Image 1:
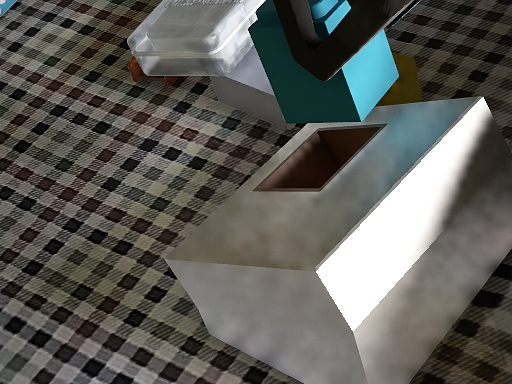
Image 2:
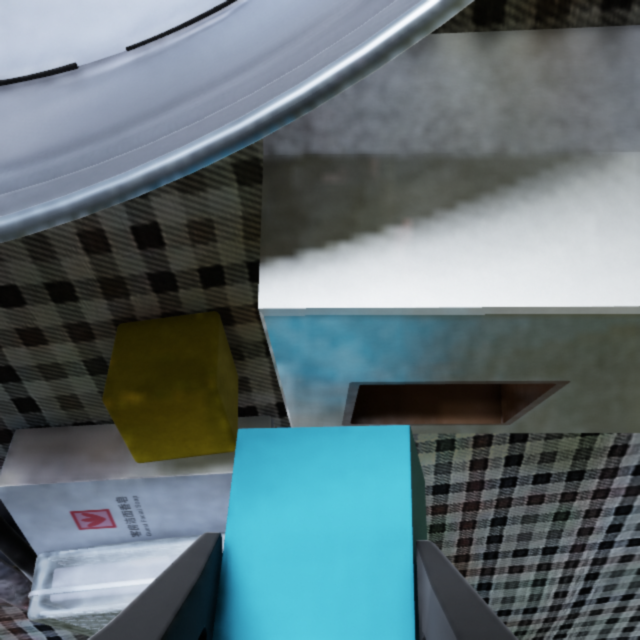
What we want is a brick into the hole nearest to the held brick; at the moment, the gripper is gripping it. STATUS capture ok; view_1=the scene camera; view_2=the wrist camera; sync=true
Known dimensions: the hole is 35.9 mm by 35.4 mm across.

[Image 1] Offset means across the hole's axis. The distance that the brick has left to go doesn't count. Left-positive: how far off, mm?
-17.7 mm

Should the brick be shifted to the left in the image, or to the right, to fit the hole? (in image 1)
It should be shifted to the left.

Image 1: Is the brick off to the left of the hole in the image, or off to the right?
It's off to the right.

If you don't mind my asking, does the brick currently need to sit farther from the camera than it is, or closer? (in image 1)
closer

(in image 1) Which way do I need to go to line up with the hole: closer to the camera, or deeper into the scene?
Closer to the camera.

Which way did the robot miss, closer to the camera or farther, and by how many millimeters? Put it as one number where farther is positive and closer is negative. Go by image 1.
+11.7 mm

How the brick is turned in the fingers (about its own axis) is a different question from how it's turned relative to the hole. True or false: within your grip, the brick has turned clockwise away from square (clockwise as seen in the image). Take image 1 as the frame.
False

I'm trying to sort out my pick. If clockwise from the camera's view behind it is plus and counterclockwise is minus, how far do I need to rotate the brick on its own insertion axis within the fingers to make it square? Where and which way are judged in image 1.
14°

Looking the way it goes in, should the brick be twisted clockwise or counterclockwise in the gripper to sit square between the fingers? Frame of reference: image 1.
It should be twisted clockwise in the gripper.

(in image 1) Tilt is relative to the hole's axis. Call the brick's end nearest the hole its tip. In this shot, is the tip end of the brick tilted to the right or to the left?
It's tilted to the left.

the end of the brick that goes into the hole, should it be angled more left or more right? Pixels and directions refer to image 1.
right

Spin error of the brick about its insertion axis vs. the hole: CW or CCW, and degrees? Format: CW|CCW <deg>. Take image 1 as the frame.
CCW 13

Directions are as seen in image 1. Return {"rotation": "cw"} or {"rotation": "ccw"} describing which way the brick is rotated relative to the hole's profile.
{"rotation": "ccw"}

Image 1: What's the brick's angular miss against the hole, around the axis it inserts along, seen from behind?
13 degrees counterclockwise

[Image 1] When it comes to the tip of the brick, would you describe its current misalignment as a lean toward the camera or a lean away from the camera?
Away

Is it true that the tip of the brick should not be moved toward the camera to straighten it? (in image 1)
No

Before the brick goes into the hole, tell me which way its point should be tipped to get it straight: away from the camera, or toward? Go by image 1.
Toward
